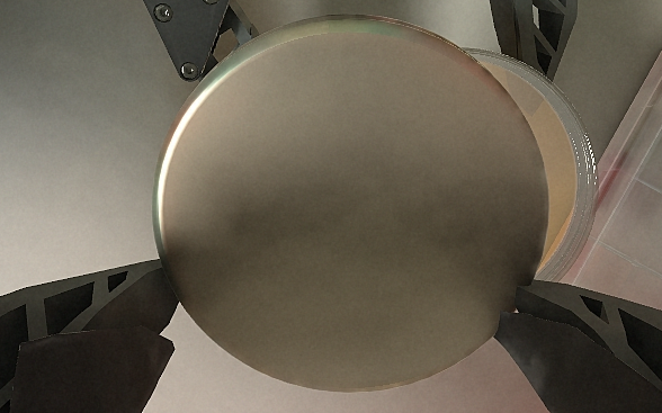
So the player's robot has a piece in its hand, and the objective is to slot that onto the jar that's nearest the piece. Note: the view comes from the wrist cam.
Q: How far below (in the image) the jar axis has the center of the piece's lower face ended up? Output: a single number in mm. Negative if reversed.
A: 2.2
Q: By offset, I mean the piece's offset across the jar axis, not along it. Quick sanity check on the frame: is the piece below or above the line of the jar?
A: Below
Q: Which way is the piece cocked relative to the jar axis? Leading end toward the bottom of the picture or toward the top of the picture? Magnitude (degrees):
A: Up, 14°
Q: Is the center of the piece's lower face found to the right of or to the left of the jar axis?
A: Left
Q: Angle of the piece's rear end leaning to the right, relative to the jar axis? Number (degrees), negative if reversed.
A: 1
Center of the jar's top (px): [459, 184]
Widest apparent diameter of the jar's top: 280 px
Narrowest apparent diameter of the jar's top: 271 px
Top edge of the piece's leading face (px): [348, 13]
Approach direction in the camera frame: [0.04, 0.00, 1.00]
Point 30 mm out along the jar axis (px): [486, 194]
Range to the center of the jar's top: 15.7 cm
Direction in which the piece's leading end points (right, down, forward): [0.03, -0.24, 0.97]
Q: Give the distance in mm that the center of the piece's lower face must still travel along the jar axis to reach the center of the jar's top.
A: Hard to tell from nearly end-on: probably 28 to 45 mm. A look from the side would settle it.
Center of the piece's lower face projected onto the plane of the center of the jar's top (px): [347, 192]
